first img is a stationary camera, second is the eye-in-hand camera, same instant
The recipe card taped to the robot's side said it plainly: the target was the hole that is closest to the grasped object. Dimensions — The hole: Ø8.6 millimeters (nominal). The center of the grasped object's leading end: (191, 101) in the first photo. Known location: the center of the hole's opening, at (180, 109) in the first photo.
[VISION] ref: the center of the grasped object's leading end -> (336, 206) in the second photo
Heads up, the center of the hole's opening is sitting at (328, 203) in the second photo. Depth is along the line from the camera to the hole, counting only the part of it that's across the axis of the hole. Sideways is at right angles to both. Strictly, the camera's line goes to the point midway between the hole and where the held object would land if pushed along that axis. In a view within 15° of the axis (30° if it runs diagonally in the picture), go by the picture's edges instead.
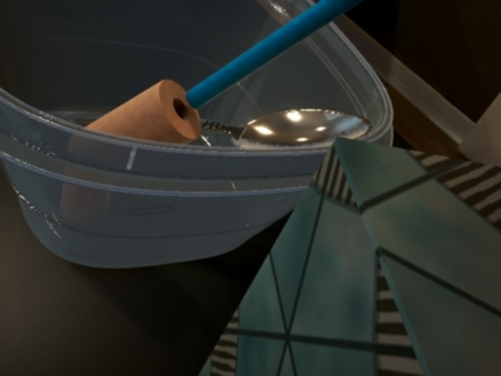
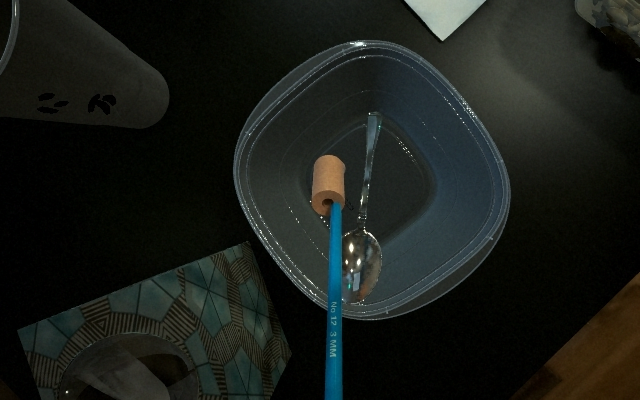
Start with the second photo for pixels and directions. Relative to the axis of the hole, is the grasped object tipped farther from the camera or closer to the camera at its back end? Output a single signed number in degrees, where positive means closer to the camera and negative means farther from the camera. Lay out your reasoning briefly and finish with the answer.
Leading end at (336, 206)
50 mm back along its center line: (335, 255)
If it were straight, that would be at (336, 259)
The difference has a component of 4.0 px closer to the camera
At about 1.17 px/mm, that's 4.0 / 1.17 = 3.4 mm
Its back end leans asin(3.4 / 50) = 4° that way, so its leading end points farther from the camera
Answer: 4
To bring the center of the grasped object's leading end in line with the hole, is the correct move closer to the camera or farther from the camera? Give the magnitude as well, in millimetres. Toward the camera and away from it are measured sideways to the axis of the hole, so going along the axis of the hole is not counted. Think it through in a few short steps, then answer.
The second photo: leading end at (336, 206), hole at (328, 203)
The first photo: leading end at (191, 101), hole at (180, 109)
Let g be the gap along the axis, d the offset away from the second photo's camera, and s the offset to the right in the second photo
s ≈ 5.7 mm
In the second photo it looks 1.8 mm out along the axis: 0.63 g + 0.78 d - 0.01 s = 1.8
In the first photo it looks 4.6 mm out along the axis: 0.88 g + 0.1 d + 0.46 s = 4.6
Solving: g = 2.2 mm, d = 0.6 mm
Answer: closer, 0.6 mm
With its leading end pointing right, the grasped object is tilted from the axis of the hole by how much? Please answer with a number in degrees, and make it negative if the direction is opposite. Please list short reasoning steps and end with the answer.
Leading end at (336, 206)
50 mm back along its center line: (335, 255)
If it were straight, that would be at (336, 259)
The difference has a component of 1.3 px left
At about 1.69 px/mm, that's 1.3 / 1.69 = 0.8 mm
Its back end leans asin(0.8 / 50) = 1° that way, so its leading end points right
Answer: 1
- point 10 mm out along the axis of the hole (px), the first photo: (203, 96)
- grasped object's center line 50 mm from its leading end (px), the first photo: (306, 24)
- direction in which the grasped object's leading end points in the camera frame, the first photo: [-0.79, 0.41, 0.46]
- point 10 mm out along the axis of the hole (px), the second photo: (327, 212)
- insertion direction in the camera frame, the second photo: [0.03, -0.62, 0.78]
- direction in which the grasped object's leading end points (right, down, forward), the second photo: [0.04, -0.57, 0.82]
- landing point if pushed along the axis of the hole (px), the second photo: (336, 204)
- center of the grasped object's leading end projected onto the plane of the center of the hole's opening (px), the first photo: (186, 104)
